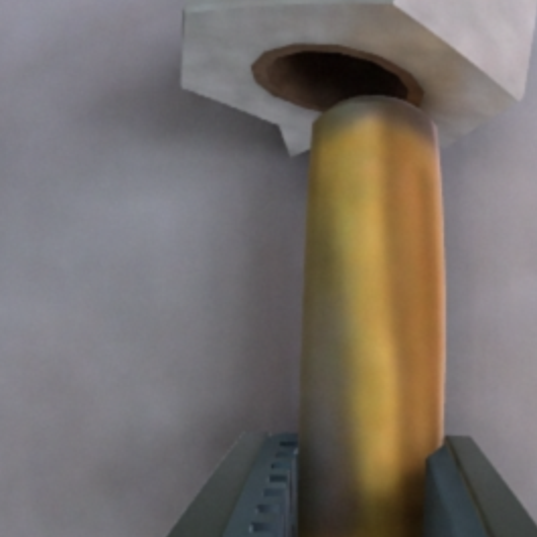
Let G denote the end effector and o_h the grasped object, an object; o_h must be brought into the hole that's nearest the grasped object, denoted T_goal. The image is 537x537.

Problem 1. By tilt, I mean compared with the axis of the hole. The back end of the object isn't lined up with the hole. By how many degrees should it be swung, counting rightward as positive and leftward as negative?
-7.3°
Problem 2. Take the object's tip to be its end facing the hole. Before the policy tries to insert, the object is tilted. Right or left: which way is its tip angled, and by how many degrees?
Left, 7.3 degrees
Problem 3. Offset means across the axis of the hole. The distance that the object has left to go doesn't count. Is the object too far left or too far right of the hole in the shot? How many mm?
Right, 6 mm
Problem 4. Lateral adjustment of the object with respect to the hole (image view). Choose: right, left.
Left
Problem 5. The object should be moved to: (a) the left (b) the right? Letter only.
a
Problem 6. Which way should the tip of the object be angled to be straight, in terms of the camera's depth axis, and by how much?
Toward the camera, 2.0°
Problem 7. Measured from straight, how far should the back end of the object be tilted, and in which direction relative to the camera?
2.0°, away from the camera
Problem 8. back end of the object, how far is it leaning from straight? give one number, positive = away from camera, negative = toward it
-2.0°
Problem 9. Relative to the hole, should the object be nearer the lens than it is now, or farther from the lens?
Nearer
